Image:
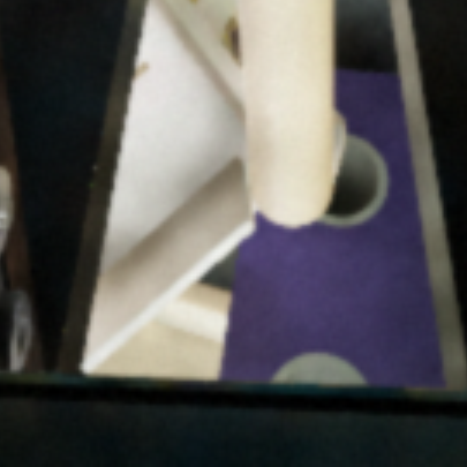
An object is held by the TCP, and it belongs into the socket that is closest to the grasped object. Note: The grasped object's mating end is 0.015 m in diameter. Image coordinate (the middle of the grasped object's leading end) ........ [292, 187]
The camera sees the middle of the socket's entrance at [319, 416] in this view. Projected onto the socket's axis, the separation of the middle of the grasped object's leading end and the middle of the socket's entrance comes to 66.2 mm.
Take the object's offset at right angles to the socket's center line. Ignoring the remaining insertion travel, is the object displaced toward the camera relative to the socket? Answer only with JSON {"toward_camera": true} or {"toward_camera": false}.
{"toward_camera": false}
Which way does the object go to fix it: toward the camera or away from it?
Toward the camera, 8 mm.
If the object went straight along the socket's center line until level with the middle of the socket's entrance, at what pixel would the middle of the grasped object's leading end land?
[313, 371]
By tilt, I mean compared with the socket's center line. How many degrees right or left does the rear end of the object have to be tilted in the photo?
2° left.
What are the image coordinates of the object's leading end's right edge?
[333, 183]
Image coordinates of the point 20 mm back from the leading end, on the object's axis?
[288, 118]
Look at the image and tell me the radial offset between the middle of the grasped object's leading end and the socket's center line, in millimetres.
8
